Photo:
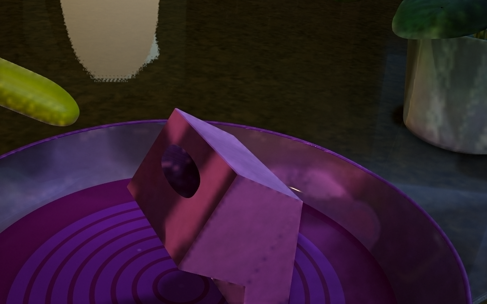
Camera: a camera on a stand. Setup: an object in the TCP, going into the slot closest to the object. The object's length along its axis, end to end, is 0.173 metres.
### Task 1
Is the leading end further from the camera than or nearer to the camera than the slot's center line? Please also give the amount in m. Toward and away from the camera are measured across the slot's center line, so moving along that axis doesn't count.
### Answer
0.0064 m further
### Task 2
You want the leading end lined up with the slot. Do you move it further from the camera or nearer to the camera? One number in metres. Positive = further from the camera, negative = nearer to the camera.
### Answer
-0.0064
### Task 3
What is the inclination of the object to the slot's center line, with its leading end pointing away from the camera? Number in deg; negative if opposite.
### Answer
0
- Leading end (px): [76, 112]
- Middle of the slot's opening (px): [179, 170]
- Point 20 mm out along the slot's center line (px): [126, 149]
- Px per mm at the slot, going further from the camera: 1.8
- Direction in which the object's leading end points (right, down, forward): [0.70, 0.32, 0.64]
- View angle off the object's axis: 66°
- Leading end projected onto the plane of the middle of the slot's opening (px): [174, 152]
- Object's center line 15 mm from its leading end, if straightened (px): [26, 91]
